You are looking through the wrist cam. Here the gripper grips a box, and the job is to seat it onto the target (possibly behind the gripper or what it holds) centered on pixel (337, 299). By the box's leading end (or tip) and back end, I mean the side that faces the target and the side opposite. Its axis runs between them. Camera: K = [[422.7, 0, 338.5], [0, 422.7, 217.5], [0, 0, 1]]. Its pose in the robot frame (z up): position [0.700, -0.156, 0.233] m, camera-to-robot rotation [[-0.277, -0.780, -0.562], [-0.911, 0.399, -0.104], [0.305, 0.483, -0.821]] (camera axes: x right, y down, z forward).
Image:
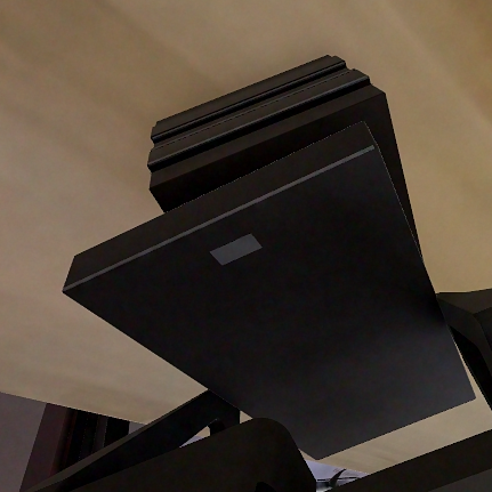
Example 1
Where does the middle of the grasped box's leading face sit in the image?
[328, 332]

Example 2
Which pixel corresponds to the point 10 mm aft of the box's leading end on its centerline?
[333, 354]

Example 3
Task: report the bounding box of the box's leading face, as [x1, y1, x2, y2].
[73, 118, 465, 434]

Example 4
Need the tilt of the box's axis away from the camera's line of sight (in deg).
57.0

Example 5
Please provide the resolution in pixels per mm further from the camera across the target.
1.6

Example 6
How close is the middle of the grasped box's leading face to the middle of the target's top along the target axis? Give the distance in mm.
22 mm

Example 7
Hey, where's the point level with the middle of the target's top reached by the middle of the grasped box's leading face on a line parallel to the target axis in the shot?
[314, 296]

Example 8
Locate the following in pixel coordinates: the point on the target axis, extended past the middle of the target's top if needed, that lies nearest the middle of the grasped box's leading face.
[353, 334]

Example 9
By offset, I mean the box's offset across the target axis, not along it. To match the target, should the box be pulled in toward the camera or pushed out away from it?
Pushed out

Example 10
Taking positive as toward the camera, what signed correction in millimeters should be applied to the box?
-7 mm

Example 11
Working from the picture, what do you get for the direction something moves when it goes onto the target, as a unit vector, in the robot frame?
[0.00, 0.00, -1.00]

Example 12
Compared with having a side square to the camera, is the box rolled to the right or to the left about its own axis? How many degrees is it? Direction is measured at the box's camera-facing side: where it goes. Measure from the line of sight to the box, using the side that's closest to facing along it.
15.2° left

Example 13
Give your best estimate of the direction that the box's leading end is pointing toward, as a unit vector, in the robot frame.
[0.15, -0.14, -0.98]

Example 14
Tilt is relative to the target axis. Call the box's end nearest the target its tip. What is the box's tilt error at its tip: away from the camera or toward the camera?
The tip is off by 8.6° toward the camera.

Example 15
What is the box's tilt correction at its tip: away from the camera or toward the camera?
The tip needs 8.6° away from the camera.

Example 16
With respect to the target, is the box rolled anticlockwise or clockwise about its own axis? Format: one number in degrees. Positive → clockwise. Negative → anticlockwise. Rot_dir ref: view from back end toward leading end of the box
-7.5

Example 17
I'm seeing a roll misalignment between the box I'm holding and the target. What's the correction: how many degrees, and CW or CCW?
7.5° CW

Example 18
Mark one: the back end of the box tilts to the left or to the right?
left

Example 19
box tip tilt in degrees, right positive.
8.1

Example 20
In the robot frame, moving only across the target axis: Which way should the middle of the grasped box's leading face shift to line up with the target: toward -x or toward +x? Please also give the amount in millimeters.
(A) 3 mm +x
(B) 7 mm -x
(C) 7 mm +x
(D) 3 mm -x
B
